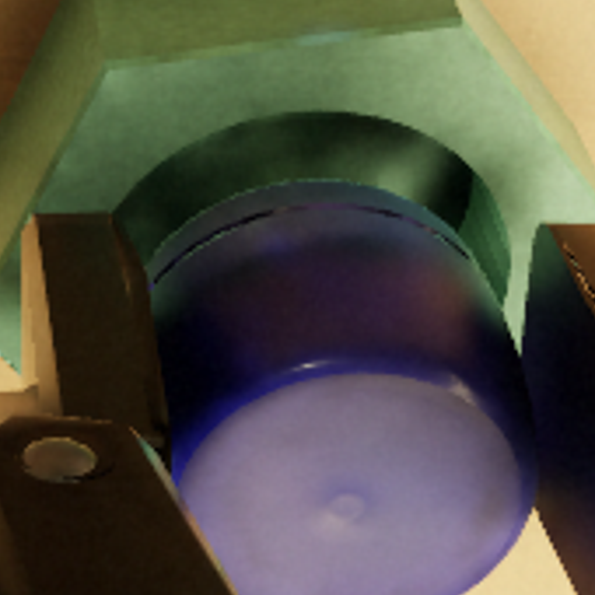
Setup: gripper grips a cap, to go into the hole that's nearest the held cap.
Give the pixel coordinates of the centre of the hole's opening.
[297, 287]
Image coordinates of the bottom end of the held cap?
[303, 322]
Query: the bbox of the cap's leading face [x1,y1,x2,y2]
[123, 172, 485, 459]
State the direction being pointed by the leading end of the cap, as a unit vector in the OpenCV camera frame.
[0.01, -0.51, 0.86]
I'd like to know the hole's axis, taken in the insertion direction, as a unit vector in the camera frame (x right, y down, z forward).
[-0.01, -0.52, 0.86]
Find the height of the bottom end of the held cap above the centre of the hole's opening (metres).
0.0018 m
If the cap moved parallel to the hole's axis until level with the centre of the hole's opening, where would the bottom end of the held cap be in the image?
[299, 308]
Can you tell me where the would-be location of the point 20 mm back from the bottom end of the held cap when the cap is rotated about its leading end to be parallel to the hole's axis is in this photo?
[348, 492]
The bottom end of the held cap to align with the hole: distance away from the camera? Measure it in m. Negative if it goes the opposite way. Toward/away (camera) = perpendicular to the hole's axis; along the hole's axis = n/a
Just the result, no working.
-0.0022
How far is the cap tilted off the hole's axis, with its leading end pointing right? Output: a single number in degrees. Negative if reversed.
+1
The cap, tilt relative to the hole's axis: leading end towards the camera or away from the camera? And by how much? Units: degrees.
away, 1 degree
